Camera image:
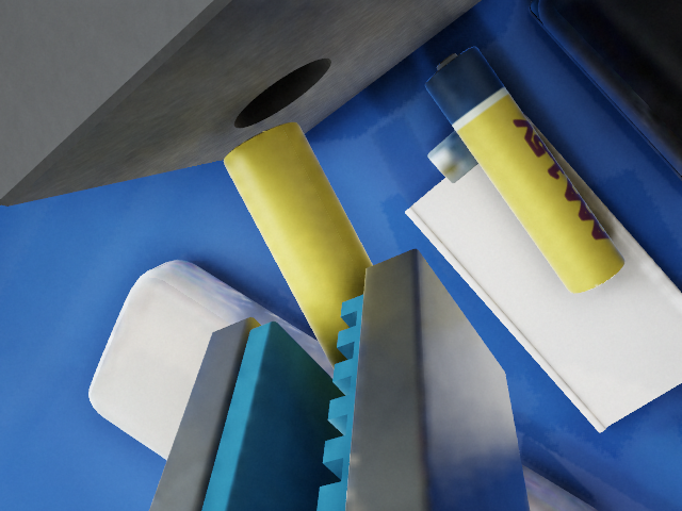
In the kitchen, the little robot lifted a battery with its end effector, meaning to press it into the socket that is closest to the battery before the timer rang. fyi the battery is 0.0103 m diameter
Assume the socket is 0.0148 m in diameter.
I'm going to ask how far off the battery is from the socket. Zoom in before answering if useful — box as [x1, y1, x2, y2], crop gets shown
[70, 0, 490, 420]
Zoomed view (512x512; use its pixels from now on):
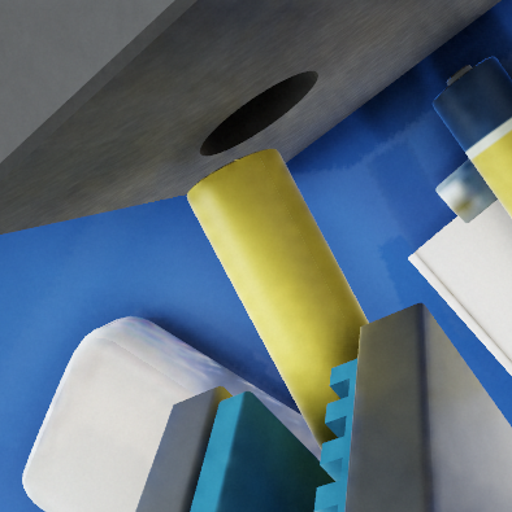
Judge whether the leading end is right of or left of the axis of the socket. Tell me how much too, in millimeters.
5.6 mm left
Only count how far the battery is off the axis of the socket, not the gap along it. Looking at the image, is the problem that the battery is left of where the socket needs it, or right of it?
It's left of it.
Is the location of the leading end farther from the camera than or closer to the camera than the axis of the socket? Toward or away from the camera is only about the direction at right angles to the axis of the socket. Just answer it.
Closer
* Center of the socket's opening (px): [259, 115]
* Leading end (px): [231, 171]
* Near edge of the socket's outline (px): [252, 98]
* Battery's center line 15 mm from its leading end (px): [301, 304]
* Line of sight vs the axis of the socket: 77.6°
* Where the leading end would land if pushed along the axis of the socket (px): [208, 138]
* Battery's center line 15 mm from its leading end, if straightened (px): [315, 296]
